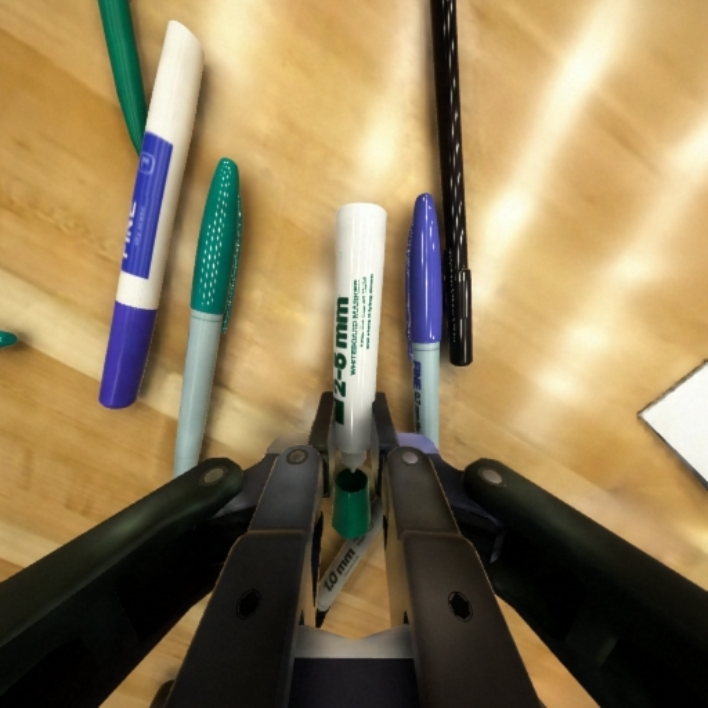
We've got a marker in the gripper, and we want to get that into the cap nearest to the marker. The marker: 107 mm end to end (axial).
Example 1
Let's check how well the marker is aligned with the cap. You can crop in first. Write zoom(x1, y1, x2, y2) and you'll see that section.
zoom(280, 390, 420, 530)
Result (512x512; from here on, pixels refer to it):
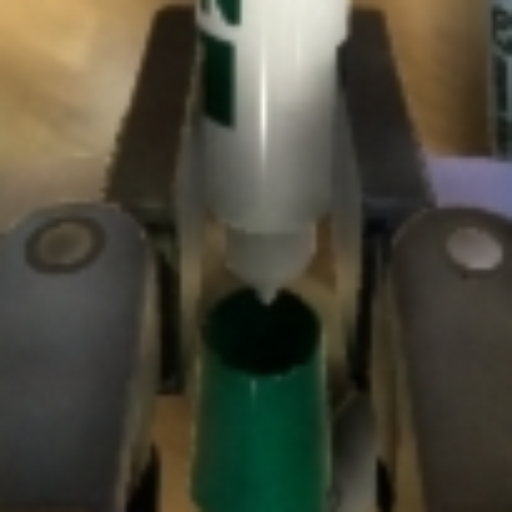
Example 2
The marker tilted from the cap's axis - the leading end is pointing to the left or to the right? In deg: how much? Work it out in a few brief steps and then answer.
Leading end at (266, 300)
30 mm back along its center line: (274, 83)
If it were straight, that would be at (272, 82)
The difference has a component of 1.7 px to the right
At about 8.41 px/mm, that's 1.7 / 8.41 = 0.2 mm
Its back end leans asin(0.2 / 30) = 0° that way
Answer: 0 degrees
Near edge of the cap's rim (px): (260, 375)
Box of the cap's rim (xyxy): [206, 288, 318, 375]
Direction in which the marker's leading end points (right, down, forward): [-0.03, 0.97, 0.23]
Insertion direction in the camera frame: [-0.03, 0.97, 0.22]
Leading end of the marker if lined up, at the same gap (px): (262, 311)
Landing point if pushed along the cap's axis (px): (266, 318)
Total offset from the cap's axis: 1.8 mm
